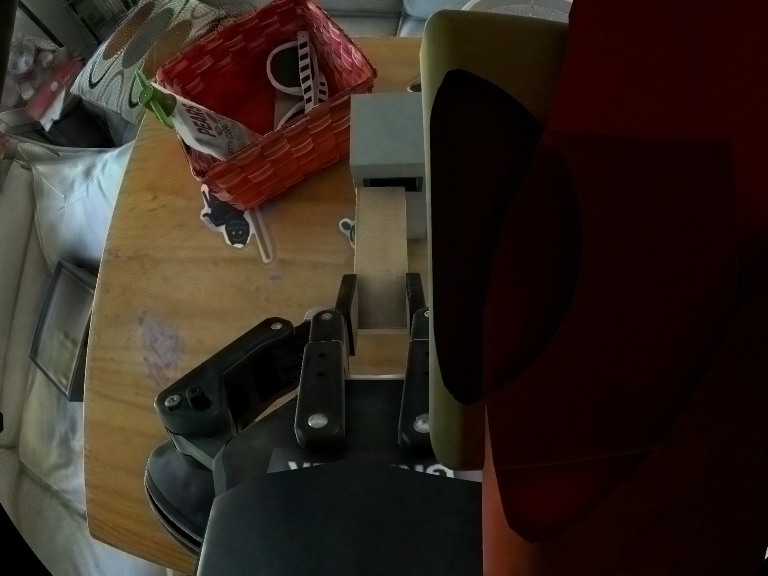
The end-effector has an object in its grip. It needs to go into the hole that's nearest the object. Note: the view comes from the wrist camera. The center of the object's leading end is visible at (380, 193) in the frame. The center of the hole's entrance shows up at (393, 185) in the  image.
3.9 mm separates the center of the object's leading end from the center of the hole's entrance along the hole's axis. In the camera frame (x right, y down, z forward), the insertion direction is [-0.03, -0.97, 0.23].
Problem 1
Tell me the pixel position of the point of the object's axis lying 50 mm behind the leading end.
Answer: (381, 282)
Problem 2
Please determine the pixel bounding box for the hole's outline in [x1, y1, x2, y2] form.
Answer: [367, 177, 418, 192]
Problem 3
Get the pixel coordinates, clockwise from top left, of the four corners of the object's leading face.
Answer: (356, 186), (405, 186), (404, 199), (358, 200)
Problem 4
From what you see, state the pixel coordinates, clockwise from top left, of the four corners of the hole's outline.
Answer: (367, 179), (418, 177), (416, 190), (369, 192)
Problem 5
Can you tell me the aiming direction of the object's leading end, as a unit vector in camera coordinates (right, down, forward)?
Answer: [-0.01, -0.95, 0.30]
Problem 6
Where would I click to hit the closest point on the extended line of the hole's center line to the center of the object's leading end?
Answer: (393, 191)
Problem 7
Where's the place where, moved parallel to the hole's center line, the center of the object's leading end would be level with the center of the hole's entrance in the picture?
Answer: (380, 186)
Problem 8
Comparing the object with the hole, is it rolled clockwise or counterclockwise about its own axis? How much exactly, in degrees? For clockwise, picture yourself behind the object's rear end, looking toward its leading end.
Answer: clockwise, 1.7 degrees
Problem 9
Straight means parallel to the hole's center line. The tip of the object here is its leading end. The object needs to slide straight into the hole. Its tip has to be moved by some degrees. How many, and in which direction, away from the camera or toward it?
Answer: 4.2 degrees, toward the camera.
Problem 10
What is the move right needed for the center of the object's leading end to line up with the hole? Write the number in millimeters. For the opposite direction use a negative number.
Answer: +7
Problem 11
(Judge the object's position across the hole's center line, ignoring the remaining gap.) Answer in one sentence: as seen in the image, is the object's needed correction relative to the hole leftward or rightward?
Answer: Its needed correction is rightward.
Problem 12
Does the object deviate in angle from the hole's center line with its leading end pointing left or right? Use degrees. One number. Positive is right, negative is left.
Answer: +1.0
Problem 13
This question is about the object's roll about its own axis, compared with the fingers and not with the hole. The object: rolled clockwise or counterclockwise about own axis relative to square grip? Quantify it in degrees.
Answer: clockwise, 1.0 degrees
